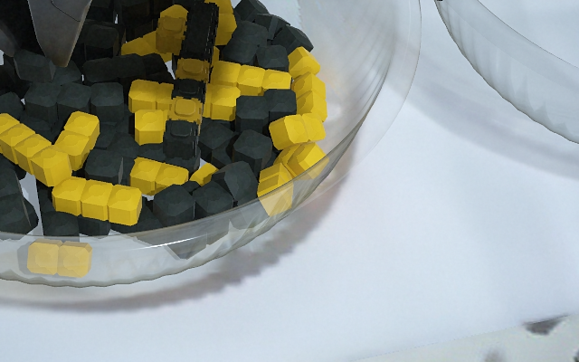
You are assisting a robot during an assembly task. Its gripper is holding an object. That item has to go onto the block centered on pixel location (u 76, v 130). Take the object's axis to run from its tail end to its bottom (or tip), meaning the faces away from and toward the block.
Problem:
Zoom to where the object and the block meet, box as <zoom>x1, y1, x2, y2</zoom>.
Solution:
<zoom>0, 0, 270, 270</zoom>
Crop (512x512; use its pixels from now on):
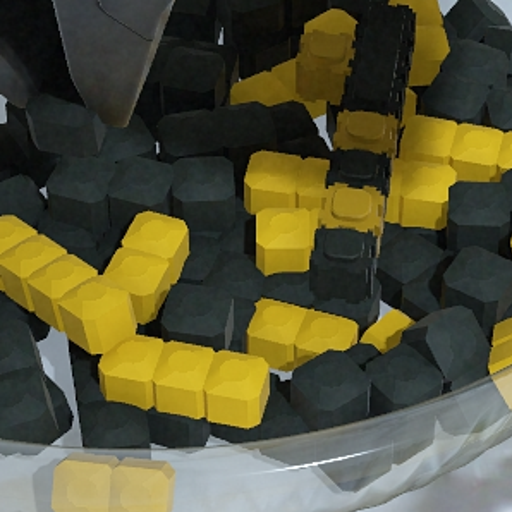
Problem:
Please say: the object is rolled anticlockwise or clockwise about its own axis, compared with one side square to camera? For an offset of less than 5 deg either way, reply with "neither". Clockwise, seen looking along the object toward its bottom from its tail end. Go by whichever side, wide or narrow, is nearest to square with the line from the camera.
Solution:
clockwise
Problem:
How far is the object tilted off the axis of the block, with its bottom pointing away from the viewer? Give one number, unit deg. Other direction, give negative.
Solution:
+9
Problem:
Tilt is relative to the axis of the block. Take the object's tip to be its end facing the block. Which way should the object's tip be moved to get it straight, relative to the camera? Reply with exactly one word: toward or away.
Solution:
toward
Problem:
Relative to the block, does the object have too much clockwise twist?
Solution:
No.
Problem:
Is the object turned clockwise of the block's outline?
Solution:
No.
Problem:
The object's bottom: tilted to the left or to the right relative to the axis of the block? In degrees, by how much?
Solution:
right, 4 deg
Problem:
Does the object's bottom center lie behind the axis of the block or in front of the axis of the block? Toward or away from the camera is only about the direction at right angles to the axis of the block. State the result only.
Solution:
behind
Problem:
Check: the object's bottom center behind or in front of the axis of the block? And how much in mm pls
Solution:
behind, 2.3 mm
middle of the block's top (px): (144, 247)
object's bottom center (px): (89, 80)
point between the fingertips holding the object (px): (75, 95)
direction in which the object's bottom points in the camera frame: [-0.05, 0.51, 0.86]
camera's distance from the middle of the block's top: 32.5 cm
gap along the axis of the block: 29.1 mm
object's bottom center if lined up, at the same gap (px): (134, 90)
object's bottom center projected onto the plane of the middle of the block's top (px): (102, 238)
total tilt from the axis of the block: 10 deg
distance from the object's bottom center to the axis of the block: 5.9 mm
